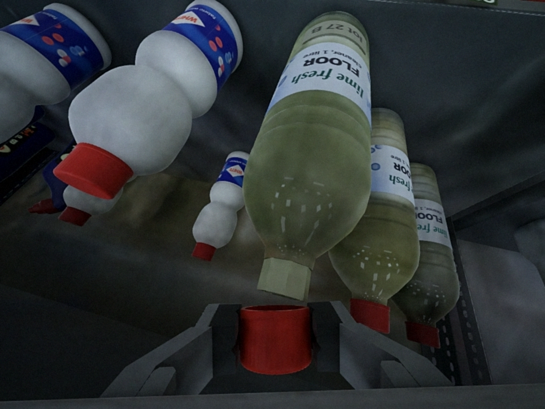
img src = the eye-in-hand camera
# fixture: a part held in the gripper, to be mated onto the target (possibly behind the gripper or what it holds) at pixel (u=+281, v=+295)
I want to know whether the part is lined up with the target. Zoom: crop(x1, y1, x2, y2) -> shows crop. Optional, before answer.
crop(220, 250, 350, 380)
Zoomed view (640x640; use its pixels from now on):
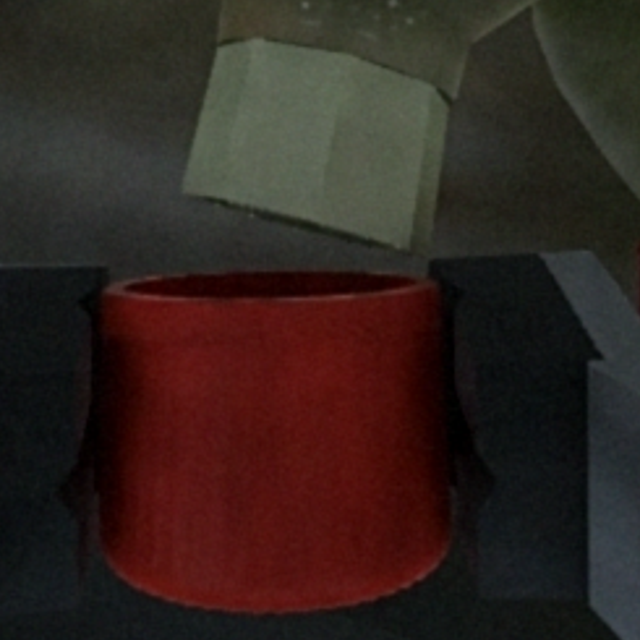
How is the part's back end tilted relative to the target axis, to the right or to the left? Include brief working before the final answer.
Leading end at (270, 282)
10 mm back along its center line: (272, 414)
If it were straight, that would be at (243, 411)
The difference has a component of 29.9 px to the right
At about 11.7 px/mm, that's 29.9 / 11.7 = 2.6 mm
Its back end leans asin(2.6 / 10) = 15° that way, so its leading end points to the left
So: Right
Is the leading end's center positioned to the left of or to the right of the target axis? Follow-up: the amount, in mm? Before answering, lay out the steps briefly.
Leading end at (270, 282), target at (301, 225)
Gap along the axis ≈ 5.6 mm
Pushed straight on, it lands at (283, 217)
Its miss has a component of 19.3 px to the left
Scale that way ≈ 10.35 px/mm
Offset = 19.3 / 10.35 = 1.9 mm
So: Left, 1.9 mm
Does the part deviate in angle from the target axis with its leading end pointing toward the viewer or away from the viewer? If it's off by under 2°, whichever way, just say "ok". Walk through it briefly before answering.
If it were straight, the part would be seen about 91° from end-on
It's seen about 95° from end-on
Its back end leans 95 - 91 = 4° away from the viewer, so its leading end points toward the viewer
So: Toward
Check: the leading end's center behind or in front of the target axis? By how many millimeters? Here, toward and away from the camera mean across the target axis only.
Unclear from this view: somewhere between 14.0 mm in front and 9.0 mm behind. I'd look again from closer, or from another side.
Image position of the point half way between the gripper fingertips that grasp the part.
(269, 325)
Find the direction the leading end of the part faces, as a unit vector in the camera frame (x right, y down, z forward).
[-0.02, -0.91, 0.42]
